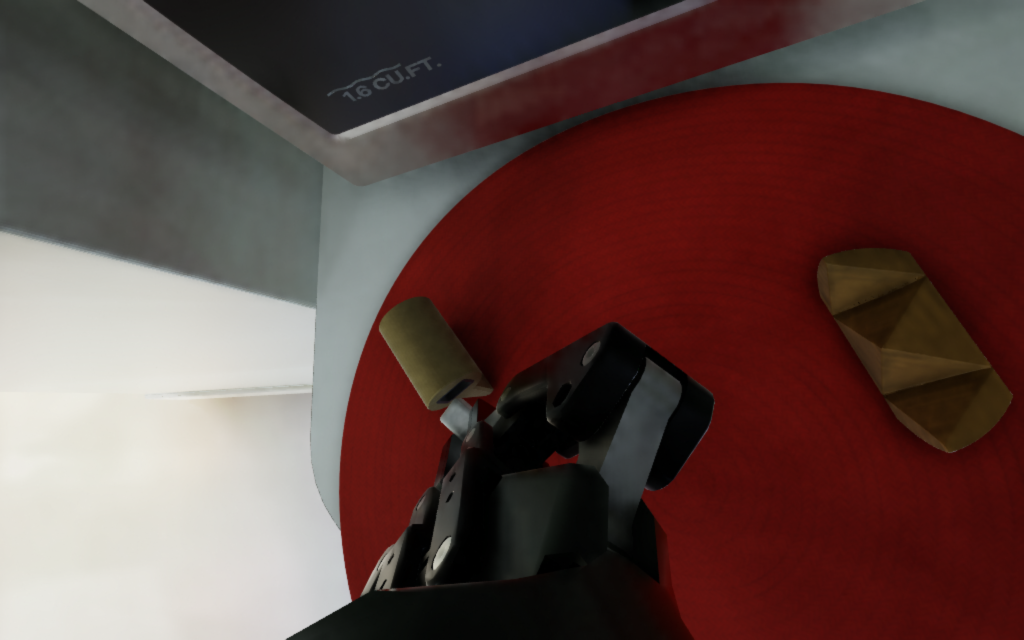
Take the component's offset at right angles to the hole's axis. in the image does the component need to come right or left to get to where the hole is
right

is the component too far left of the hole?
yes

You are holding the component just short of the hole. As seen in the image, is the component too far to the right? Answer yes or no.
No

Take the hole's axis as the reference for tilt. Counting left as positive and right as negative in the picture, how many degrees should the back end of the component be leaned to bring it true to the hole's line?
14.5°

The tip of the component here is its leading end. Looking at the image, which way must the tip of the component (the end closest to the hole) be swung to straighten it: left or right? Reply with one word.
right

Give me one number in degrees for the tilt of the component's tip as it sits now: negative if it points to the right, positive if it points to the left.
+14.5°
